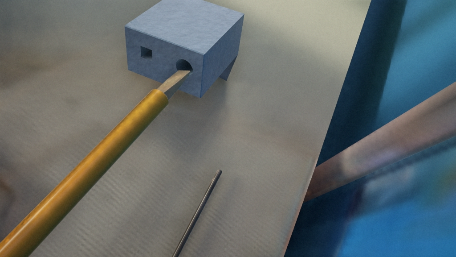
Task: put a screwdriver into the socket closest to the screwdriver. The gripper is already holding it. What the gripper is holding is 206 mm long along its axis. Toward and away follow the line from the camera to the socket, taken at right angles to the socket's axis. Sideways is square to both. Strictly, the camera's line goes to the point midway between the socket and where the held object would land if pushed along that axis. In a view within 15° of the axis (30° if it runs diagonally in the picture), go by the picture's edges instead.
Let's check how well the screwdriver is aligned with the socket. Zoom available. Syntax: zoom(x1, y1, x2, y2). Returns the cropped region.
zoom(140, 20, 240, 120)
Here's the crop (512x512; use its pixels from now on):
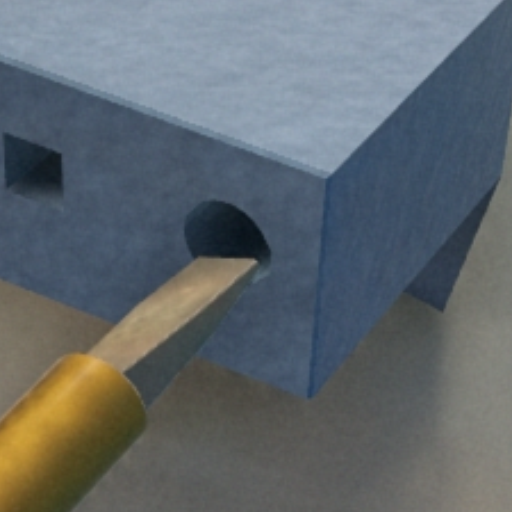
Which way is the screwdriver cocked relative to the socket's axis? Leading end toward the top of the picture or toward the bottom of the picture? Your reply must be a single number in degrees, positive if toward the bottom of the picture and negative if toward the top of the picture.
-3
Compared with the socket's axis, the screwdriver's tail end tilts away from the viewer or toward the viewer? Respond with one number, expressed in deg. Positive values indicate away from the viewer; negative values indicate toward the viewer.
9
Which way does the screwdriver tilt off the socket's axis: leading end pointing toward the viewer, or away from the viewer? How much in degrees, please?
Toward, 9 deg
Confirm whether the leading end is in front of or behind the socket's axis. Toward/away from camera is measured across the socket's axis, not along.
In front
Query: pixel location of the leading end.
x=228, y=262
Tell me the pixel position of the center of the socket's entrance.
x=227, y=245
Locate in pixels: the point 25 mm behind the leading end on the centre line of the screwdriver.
x=25, y=492
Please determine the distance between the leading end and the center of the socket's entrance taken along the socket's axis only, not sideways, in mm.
4.9 mm
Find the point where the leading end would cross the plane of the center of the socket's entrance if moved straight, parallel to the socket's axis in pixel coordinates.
x=261, y=229
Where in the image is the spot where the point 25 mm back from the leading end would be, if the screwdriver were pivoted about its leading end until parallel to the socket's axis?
x=35, y=456
